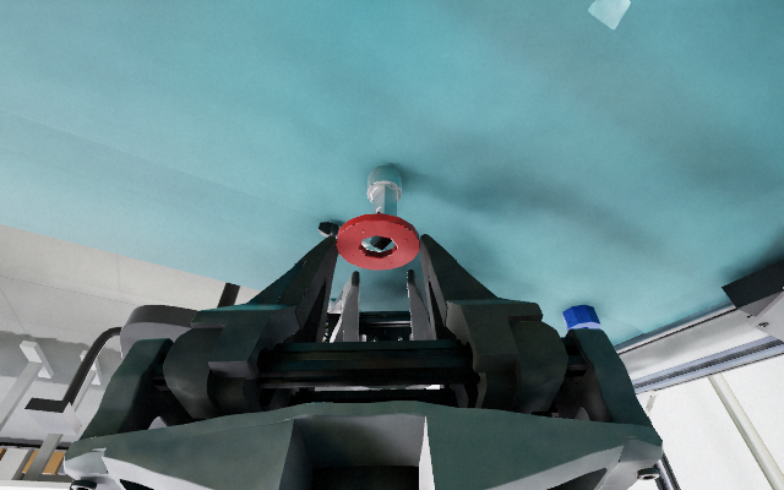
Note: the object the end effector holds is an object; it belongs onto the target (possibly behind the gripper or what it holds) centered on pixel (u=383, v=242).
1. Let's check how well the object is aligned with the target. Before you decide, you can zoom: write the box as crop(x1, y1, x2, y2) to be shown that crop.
crop(310, 190, 440, 320)
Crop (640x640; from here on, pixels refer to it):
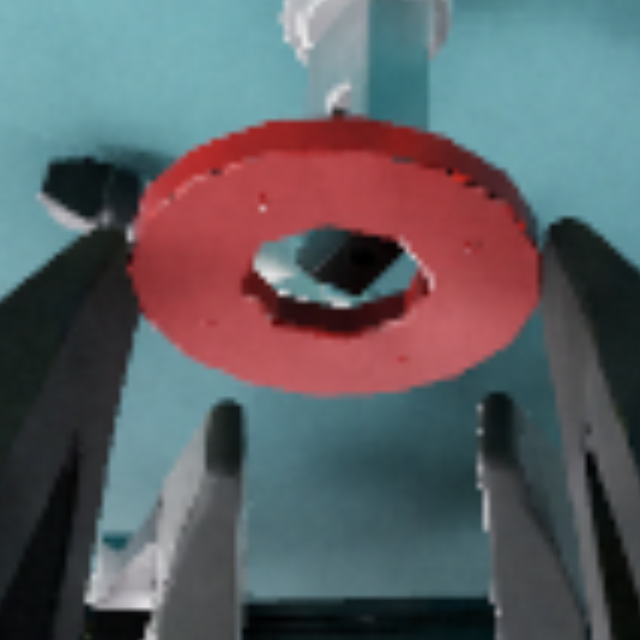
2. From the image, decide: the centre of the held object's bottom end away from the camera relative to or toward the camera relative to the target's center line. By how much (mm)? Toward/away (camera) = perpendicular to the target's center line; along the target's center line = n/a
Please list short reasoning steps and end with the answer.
Leading end at [337, 249], target at [363, 257]
Gap along the axis ≈ 4.9 mm
Pushed straight on, it lands at [338, 214]
Its miss has a component of 42.3 px toward the camera
Scale that way ≈ 6.0 px/mm
Offset = 42.3 / 6.0 = 7.0 mm
Answer: 7.0 mm toward
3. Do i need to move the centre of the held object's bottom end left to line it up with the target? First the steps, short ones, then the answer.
Leading end at [337, 249], target at [363, 257]
Gap along the axis ≈ 4.9 mm
Pushed straight on, it lands at [338, 214]
Its miss has a component of 25.8 px left
Scale that way ≈ 9.08 px/mm
Offset = 25.8 / 9.08 = 2.8 mm
Answer: No
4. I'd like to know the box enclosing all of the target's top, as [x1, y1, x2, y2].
[302, 211, 425, 301]
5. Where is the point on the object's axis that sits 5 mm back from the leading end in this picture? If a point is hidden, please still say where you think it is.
[336, 287]
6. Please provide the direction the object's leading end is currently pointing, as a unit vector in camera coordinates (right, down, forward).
[0.00, -0.80, 0.60]
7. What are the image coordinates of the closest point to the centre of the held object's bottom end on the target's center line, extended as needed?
[362, 291]
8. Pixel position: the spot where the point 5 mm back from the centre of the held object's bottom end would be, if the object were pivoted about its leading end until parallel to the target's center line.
[336, 285]
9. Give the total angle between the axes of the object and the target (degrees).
4
